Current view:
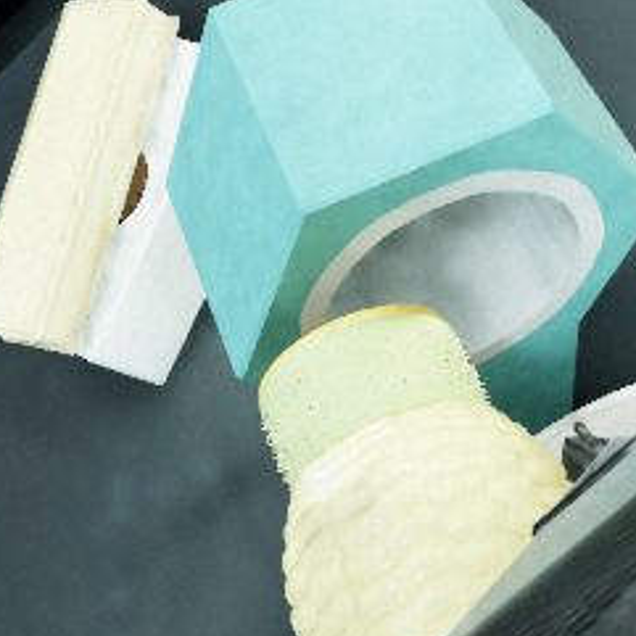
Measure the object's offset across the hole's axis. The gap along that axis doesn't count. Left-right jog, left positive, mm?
-15.4 mm
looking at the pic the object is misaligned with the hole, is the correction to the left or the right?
to the right
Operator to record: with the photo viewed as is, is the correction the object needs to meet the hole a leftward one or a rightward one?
Rightward
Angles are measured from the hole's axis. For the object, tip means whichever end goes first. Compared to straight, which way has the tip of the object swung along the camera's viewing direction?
Toward the camera
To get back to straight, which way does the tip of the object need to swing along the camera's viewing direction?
Away from the camera
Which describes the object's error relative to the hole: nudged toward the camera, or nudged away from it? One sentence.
It's nudged toward the camera.
